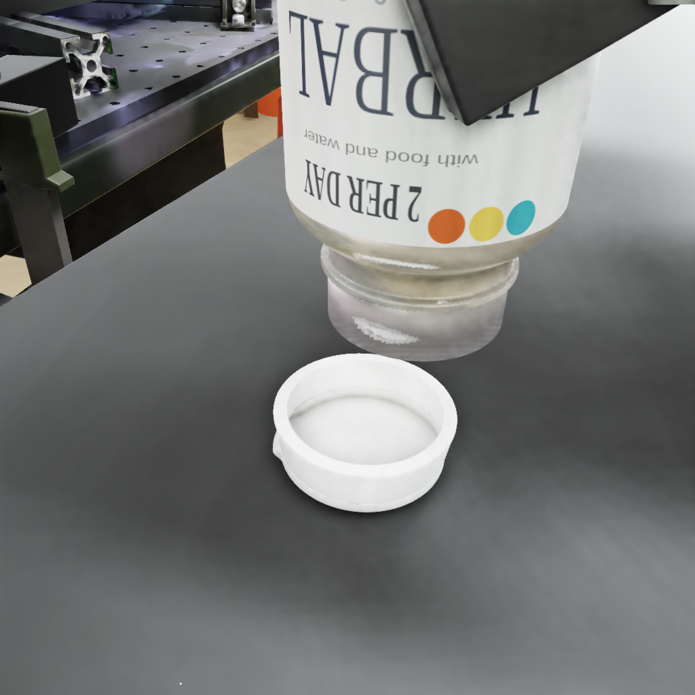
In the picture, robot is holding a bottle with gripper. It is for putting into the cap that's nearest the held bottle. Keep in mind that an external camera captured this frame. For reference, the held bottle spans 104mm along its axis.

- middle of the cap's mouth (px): (365, 407)
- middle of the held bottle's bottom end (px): (414, 309)
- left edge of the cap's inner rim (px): (287, 399)
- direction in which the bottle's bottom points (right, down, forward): [-0.01, 0.81, 0.59]
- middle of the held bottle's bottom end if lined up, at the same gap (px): (372, 311)

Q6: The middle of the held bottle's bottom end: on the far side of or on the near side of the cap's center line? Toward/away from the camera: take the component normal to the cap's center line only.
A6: far side

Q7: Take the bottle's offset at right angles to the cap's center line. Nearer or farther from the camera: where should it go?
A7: nearer

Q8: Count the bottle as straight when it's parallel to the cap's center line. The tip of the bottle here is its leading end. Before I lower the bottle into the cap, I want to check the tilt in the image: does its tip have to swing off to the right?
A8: No

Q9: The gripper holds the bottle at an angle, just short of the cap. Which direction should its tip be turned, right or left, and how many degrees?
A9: Left, 2 degrees

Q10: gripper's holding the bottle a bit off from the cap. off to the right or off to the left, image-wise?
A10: to the right

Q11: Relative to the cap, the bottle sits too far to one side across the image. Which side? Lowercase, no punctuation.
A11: right
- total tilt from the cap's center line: 2°
